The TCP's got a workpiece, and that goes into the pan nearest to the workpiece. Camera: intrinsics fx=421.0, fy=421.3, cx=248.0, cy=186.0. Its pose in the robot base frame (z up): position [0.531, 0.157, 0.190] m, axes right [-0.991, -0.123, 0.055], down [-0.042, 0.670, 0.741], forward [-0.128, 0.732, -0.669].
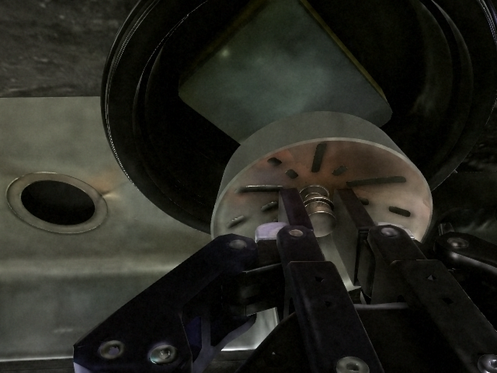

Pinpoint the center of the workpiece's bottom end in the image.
[311, 191]
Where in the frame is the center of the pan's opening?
[300, 140]
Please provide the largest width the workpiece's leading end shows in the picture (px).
186 px
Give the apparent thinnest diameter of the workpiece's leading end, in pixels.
140 px
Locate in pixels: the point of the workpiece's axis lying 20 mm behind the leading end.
[318, 224]
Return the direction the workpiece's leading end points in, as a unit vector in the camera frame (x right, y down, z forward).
[-0.03, -0.63, 0.78]
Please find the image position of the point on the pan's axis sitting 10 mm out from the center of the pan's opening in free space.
[303, 155]
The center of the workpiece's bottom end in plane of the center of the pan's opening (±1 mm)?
No
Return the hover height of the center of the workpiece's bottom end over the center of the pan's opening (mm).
26.1 mm
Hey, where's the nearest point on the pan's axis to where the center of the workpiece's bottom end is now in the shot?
[309, 181]
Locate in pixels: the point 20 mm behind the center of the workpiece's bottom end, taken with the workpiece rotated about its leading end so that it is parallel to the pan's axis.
[319, 229]
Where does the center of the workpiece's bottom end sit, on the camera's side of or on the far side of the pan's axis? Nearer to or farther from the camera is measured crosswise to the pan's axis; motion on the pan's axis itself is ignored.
Far side
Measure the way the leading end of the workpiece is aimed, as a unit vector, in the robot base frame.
[-0.05, 0.15, -0.99]
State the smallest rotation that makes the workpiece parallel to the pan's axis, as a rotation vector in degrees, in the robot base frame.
[-9, -3, 0]
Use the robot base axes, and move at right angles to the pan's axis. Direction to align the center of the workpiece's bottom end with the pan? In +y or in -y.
-y
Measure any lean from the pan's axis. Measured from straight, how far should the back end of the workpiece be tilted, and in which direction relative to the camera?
9°, away from the camera
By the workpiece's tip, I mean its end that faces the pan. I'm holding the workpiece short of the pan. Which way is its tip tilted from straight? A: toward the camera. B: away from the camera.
B
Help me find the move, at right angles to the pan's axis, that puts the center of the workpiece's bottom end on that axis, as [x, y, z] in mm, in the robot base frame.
[2.5, -6.2, 0.0]
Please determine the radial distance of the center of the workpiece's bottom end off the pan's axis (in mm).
6.7 mm
